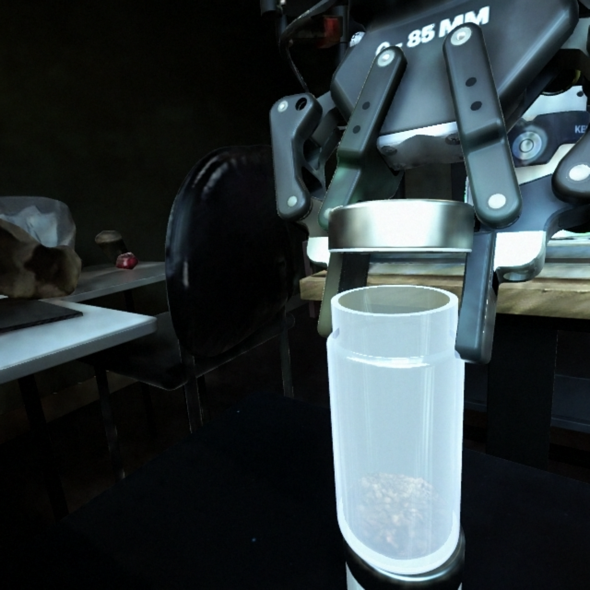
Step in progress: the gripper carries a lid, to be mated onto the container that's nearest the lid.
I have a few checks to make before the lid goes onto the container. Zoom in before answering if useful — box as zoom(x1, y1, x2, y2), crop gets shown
zoom(290, 130, 520, 360)
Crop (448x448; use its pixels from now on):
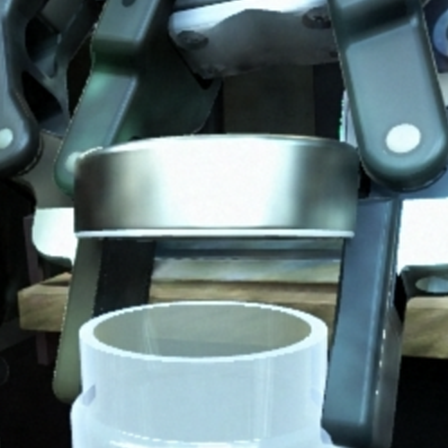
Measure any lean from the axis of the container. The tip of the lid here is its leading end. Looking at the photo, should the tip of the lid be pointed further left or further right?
It should be pointed further right.
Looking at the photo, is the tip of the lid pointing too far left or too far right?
It's pointing too far left.
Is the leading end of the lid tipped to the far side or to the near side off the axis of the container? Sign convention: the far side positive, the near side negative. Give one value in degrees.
-8.6
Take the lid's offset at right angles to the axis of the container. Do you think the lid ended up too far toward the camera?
No
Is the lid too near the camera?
No
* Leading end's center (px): [207, 238]
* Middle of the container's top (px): [198, 326]
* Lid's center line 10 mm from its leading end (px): [209, 177]
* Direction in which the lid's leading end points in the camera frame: [0.00, 1.00, 0.09]
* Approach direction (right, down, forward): [0.08, 0.97, 0.22]
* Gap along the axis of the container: 13 mm
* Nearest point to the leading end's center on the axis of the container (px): [196, 244]
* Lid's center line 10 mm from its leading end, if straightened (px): [206, 176]
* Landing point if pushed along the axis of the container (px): [208, 317]
